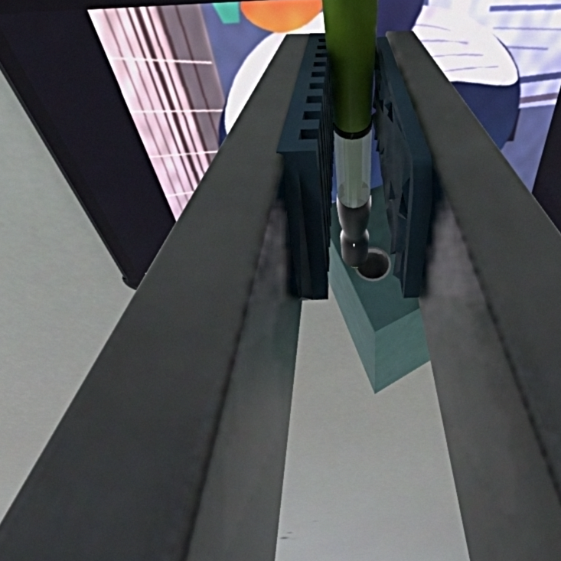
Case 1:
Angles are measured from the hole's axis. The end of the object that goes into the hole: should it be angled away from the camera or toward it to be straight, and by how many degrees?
Toward the camera, 13°
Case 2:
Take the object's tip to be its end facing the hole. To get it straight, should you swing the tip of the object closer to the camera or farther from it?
closer
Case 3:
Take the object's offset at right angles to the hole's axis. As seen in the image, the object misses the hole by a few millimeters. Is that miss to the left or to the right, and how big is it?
To the left, 6.2 mm
